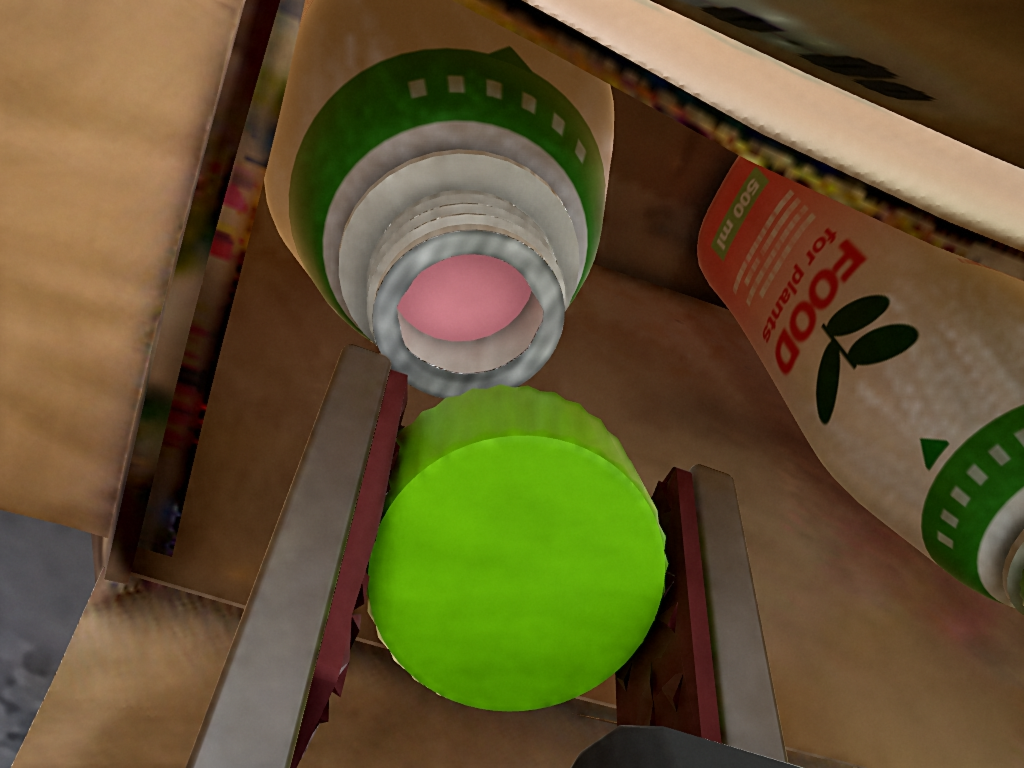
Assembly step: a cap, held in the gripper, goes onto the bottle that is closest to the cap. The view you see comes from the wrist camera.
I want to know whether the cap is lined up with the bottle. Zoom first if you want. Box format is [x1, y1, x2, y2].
[200, 100, 830, 730]
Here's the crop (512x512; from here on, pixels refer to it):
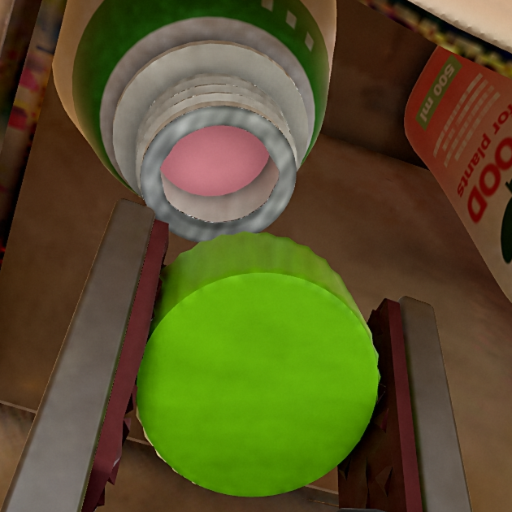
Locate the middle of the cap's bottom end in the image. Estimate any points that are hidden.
[247, 340]
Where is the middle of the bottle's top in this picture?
[219, 178]
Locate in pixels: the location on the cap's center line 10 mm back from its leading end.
[254, 368]
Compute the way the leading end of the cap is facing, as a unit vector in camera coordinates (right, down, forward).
[-0.09, -0.25, 0.96]
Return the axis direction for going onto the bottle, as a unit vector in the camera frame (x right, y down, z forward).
[-0.12, -0.53, 0.84]
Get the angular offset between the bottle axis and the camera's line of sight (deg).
29
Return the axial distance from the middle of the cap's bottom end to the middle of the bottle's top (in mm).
27.6
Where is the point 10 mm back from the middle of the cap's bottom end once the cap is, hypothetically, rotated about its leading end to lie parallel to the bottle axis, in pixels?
[256, 388]
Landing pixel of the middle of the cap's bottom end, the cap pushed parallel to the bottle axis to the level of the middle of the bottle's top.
[228, 235]
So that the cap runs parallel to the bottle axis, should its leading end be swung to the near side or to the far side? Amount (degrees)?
18 degrees to the near side
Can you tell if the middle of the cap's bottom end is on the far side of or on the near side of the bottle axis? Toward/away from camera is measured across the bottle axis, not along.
Far side
